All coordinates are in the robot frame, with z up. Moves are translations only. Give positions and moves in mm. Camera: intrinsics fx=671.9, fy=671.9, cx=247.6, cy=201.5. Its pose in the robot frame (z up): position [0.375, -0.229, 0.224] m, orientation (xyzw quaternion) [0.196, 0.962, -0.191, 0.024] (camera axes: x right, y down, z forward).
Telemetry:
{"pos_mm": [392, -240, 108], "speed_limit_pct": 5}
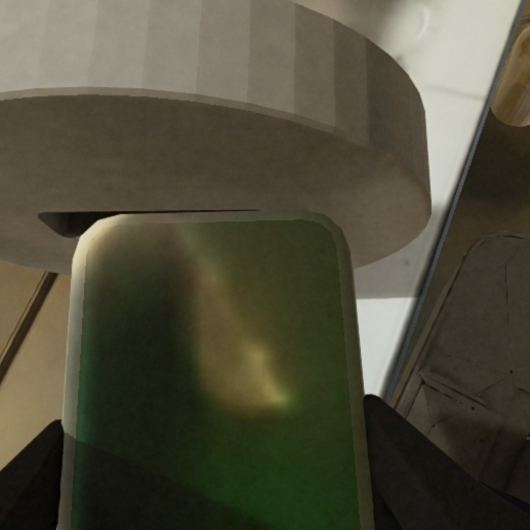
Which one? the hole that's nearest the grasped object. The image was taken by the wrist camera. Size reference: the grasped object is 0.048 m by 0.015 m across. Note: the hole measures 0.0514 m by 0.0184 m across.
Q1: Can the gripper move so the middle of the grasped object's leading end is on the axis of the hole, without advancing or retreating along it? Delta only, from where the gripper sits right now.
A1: [15, -6, -23]
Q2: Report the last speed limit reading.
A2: 5%
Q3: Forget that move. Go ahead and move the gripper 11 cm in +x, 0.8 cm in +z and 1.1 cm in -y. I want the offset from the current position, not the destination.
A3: [110, -11, 8]
